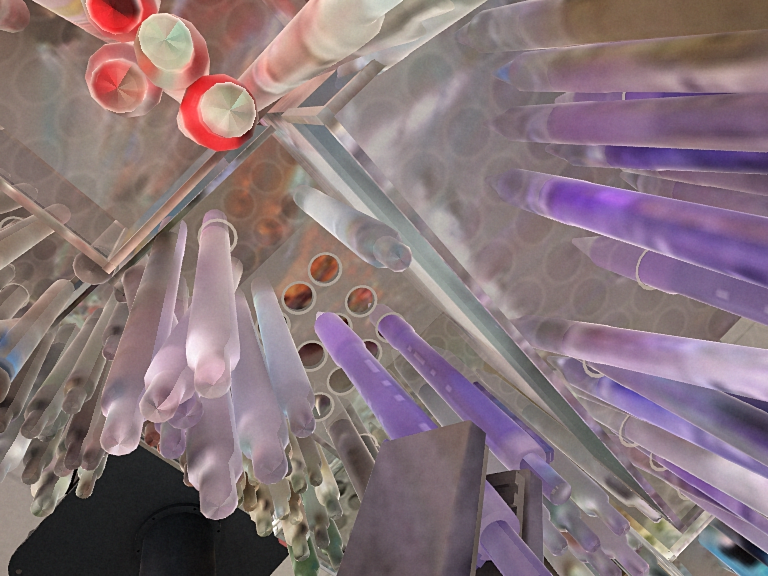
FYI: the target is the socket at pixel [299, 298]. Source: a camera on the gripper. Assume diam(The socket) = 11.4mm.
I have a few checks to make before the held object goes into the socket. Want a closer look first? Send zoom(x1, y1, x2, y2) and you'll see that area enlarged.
zoom(260, 250, 370, 360)
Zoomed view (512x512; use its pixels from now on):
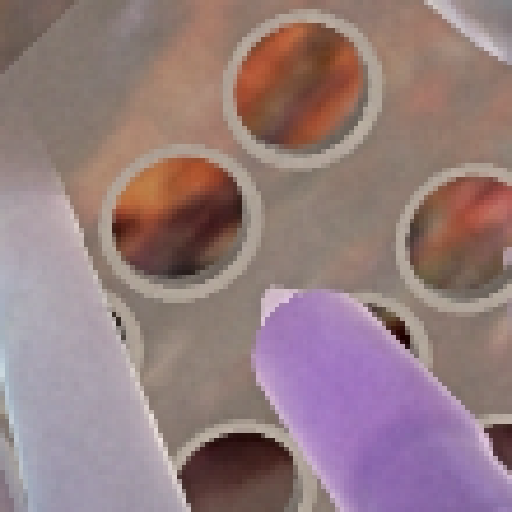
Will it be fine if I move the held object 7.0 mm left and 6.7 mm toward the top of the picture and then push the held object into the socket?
No. Swing the held object's tail end 2° toward the bottom of the picture, pivoting on its leading end. Then make that move, and slide it straight in.
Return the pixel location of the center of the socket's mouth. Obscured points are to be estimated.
(182, 223)
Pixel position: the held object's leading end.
(271, 294)
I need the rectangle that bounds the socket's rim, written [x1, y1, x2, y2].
[113, 157, 249, 289]
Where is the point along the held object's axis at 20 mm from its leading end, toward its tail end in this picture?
(330, 368)
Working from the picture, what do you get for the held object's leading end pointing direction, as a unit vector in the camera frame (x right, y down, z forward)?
[-0.34, -0.24, 0.91]
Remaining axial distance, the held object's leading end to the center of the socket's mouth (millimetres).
1.4 mm
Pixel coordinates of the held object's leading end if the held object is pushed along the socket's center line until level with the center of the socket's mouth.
(267, 289)
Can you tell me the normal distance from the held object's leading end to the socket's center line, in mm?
9.7
